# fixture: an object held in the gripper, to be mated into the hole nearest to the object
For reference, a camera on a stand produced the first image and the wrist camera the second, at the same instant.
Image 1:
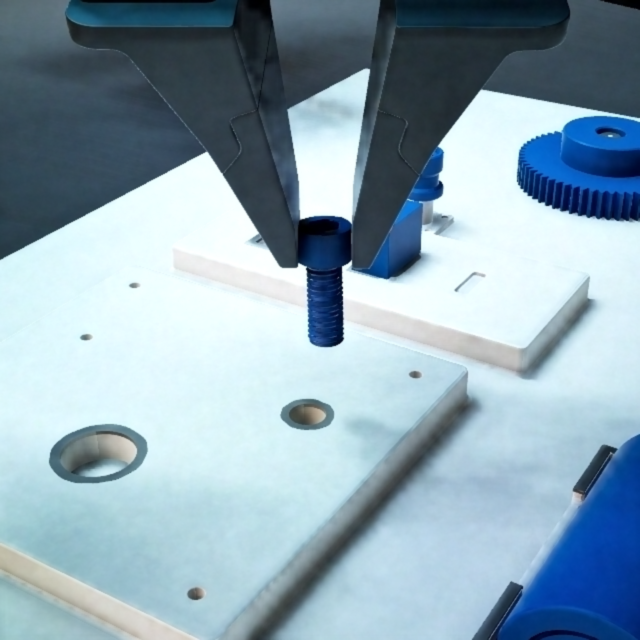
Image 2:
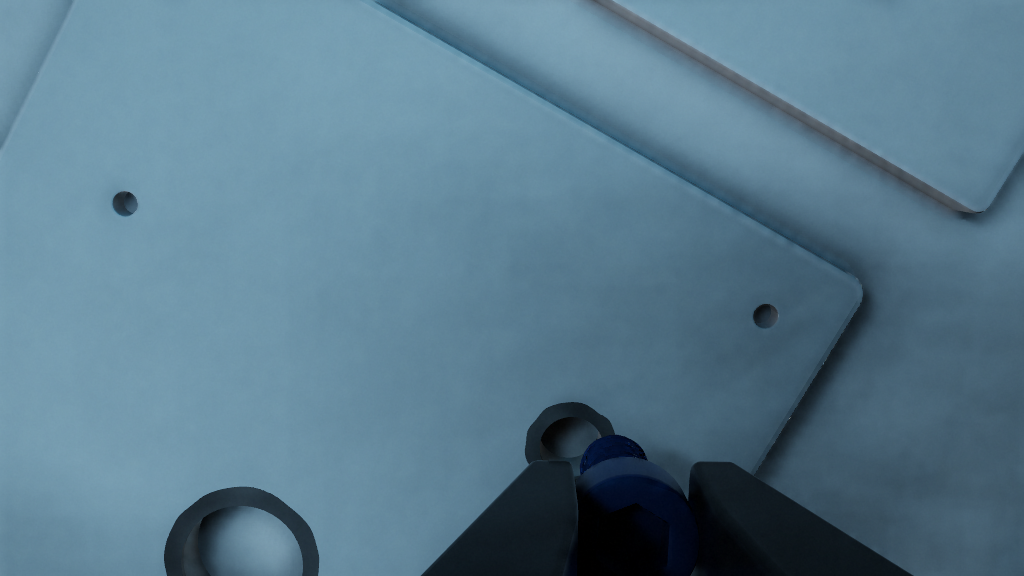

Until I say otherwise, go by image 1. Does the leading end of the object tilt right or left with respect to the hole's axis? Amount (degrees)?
right, 0.9 deg
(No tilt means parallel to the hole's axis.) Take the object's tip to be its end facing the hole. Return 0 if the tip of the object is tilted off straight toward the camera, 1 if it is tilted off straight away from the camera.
0
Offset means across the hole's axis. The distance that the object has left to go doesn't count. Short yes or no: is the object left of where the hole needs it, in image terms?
No
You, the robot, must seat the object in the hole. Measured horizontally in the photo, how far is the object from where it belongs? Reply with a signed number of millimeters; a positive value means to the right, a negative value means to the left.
+4.4 mm
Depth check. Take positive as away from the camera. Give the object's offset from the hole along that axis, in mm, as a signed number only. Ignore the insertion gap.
+3.0
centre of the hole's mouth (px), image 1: [307, 414]
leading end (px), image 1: [326, 339]
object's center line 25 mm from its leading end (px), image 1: [324, 237]
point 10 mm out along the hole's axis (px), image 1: [307, 378]
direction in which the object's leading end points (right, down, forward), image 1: [0.02, 0.90, 0.43]
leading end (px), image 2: [614, 467]
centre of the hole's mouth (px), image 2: [571, 448]
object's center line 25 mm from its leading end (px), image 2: [630, 527]
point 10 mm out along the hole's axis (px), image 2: [575, 470]
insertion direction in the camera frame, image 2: [0.01, -0.14, 0.99]
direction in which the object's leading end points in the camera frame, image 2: [0.03, -0.07, 1.00]
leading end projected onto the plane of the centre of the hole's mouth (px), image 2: [602, 425]
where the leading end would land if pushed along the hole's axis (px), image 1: [325, 407]
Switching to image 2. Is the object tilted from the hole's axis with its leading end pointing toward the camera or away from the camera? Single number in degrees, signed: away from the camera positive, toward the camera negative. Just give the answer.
4.6
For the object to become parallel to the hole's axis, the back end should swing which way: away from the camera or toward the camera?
away
